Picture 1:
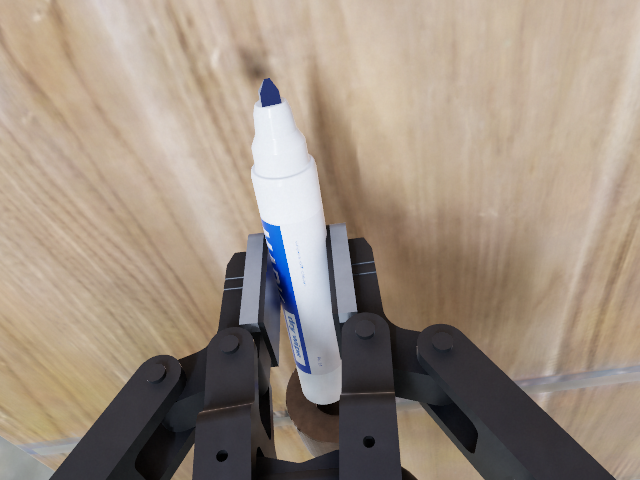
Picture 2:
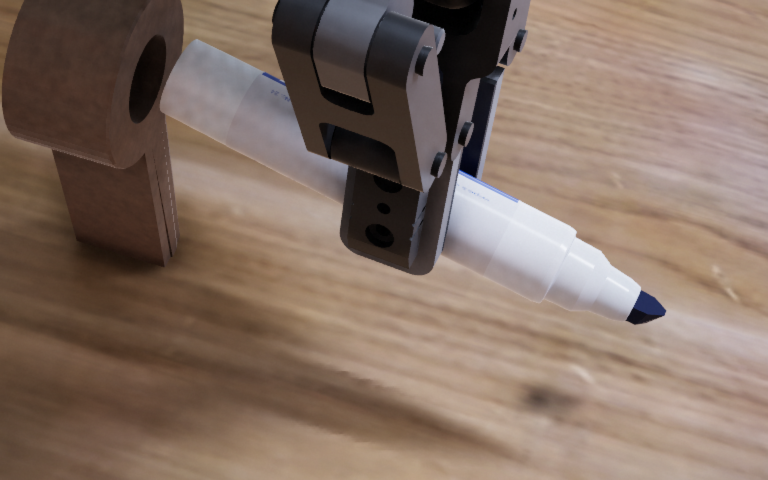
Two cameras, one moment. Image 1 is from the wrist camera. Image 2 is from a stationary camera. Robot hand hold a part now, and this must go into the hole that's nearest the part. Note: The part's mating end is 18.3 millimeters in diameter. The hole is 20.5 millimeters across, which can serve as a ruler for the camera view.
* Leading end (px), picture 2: (178, 75)
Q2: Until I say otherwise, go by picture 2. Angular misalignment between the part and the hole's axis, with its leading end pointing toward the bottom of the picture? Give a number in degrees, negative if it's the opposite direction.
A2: -11
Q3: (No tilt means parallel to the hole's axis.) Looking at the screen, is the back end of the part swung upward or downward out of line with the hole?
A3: downward
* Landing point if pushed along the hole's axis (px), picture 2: (154, 68)
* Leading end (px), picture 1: (325, 385)
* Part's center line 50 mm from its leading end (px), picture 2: (378, 176)
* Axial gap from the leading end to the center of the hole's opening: 6 mm
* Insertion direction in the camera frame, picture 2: [-0.95, -0.28, 0.16]
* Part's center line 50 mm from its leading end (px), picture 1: (306, 285)
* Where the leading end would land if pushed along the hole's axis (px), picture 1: (328, 392)
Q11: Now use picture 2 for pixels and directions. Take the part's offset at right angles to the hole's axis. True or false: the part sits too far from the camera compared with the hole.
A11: True
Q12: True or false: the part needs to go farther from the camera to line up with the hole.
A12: False
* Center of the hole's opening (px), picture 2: (147, 79)
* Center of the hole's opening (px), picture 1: (337, 390)
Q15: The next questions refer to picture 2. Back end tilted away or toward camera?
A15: away
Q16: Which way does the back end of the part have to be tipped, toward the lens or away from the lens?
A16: Toward the lens
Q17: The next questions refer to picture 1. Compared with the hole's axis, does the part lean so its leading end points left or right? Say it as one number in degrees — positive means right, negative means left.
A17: -6
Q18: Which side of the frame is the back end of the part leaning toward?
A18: Right
